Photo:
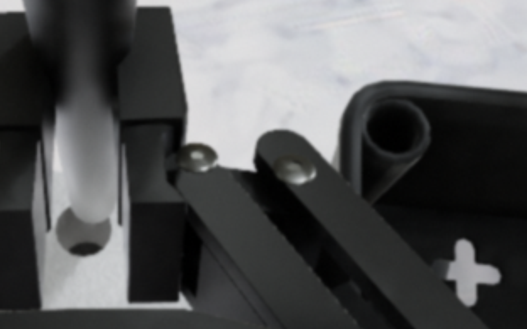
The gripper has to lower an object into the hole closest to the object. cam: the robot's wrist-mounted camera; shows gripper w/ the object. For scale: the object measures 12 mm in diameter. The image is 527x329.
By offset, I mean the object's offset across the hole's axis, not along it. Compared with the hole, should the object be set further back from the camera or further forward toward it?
Further forward
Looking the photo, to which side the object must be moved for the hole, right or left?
Left
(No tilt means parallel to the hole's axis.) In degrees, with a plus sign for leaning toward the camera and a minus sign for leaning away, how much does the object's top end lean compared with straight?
+12°
